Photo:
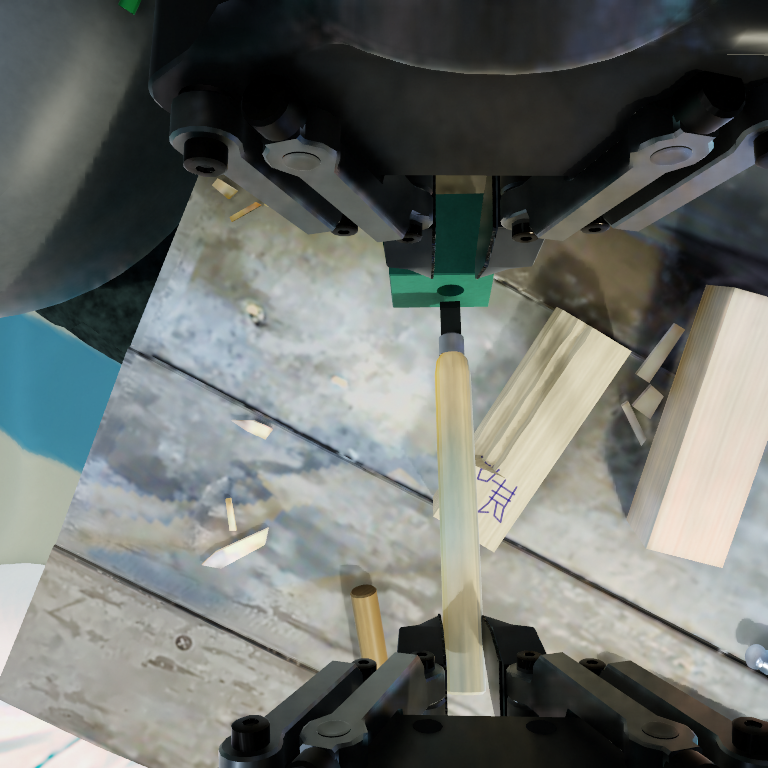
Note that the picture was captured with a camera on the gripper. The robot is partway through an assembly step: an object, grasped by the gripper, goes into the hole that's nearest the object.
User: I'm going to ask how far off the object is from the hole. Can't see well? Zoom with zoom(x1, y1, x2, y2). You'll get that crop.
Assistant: zoom(400, 250, 530, 380)
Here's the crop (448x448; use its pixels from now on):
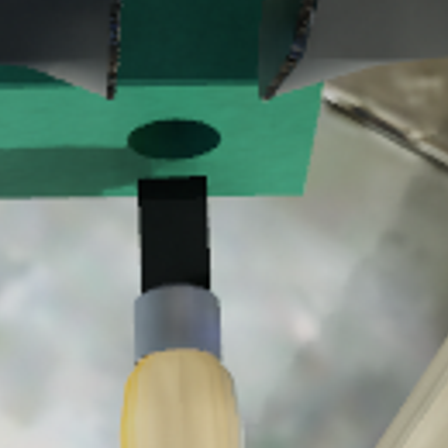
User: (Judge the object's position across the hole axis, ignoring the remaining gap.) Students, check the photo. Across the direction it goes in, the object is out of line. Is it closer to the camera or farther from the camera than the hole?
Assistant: Farther
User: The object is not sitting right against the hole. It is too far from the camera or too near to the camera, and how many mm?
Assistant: Too far from the camera, by 5 mm.
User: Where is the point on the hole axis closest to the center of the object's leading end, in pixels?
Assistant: (174, 155)
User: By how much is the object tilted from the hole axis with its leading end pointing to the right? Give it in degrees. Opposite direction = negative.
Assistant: -1
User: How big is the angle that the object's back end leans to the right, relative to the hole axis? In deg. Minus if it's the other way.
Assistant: +1
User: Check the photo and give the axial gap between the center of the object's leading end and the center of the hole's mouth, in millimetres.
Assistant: 2
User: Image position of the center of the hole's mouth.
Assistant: (174, 139)
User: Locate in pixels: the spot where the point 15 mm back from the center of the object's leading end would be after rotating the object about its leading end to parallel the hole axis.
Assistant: (174, 312)
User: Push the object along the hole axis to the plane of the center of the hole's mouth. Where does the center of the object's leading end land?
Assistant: (171, 160)
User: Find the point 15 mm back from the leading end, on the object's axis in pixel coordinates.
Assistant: (177, 313)
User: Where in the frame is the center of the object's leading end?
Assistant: (171, 175)
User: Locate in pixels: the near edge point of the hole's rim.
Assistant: (173, 118)
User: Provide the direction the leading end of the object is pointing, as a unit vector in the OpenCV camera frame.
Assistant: [-0.01, -0.95, 0.31]
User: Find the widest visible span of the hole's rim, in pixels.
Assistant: 94
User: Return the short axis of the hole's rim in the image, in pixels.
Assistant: 41
